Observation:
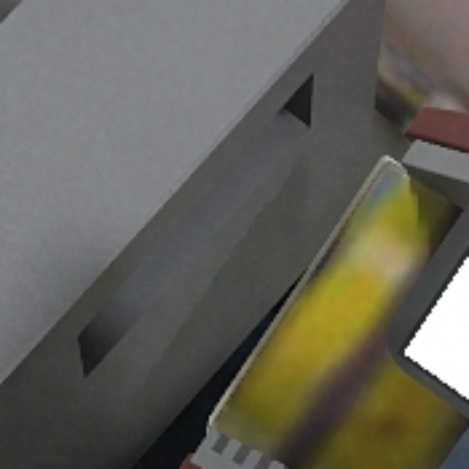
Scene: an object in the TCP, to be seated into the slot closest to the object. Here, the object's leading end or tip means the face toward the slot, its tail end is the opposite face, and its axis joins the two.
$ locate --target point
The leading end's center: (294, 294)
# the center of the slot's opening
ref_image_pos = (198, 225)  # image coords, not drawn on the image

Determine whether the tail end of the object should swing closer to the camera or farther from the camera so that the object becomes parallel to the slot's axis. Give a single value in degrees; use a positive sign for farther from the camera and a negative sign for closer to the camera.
-16

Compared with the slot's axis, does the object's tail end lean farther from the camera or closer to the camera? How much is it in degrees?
Farther, 16°

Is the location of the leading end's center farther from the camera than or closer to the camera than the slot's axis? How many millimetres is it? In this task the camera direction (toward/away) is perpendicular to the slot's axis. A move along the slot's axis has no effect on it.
Farther, 0.1 mm

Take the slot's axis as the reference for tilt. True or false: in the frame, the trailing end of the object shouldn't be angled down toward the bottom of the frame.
False

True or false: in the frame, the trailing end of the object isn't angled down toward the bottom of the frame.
True

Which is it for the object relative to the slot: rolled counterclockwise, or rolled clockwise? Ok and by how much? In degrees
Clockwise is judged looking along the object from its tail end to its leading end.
Counterclockwise, 24°

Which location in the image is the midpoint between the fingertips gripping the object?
(362, 342)

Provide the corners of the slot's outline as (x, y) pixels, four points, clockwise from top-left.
(313, 71), (310, 127), (84, 379), (77, 333)

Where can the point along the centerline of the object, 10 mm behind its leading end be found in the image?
(374, 346)

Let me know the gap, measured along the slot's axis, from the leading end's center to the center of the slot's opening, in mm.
12.8 mm

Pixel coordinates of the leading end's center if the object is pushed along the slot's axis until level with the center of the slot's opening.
(201, 223)
